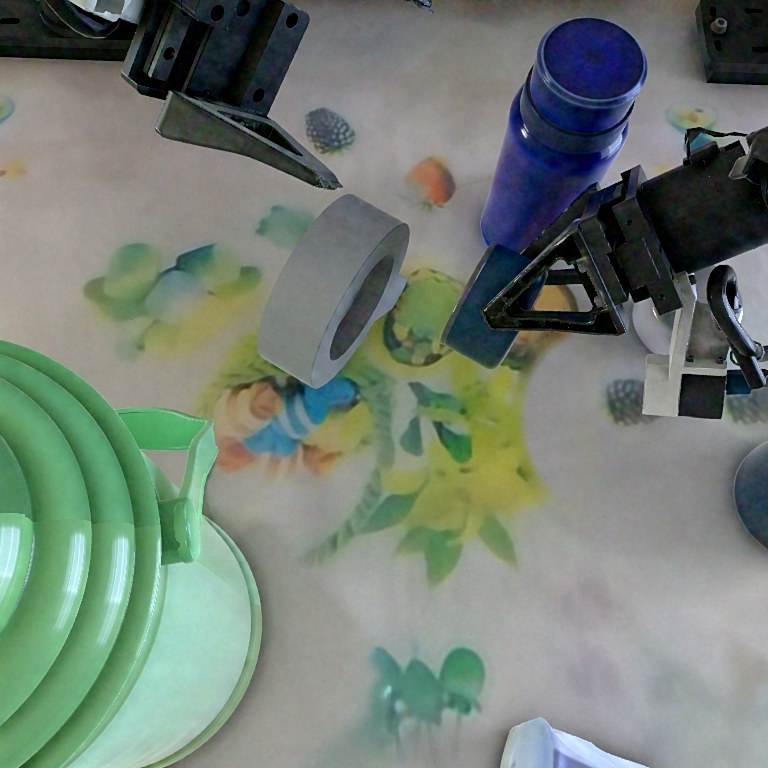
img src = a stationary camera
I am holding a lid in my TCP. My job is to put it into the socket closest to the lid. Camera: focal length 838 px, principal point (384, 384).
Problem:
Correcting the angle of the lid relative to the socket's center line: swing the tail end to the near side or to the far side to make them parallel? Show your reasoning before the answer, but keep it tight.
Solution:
If it were straight, the lid would be seen about 84° from end-on
It's seen about 87° from end-on
Its tail end leans 87 - 84 = 3° to the far side, so its leading end points to the near side
=> near side
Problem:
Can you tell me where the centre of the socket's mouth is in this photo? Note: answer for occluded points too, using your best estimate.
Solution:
(362, 308)
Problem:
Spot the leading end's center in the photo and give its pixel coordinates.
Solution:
(465, 291)
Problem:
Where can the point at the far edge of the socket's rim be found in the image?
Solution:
(373, 312)
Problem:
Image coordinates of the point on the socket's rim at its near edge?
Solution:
(349, 303)
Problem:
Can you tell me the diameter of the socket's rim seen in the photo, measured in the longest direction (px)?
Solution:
121
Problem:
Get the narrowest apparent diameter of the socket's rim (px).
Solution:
25
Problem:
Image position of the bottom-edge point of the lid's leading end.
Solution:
(438, 342)
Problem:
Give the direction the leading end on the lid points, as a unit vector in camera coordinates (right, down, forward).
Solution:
[-0.87, -0.48, 0.09]
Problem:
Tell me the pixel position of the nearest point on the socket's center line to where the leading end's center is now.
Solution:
(431, 348)
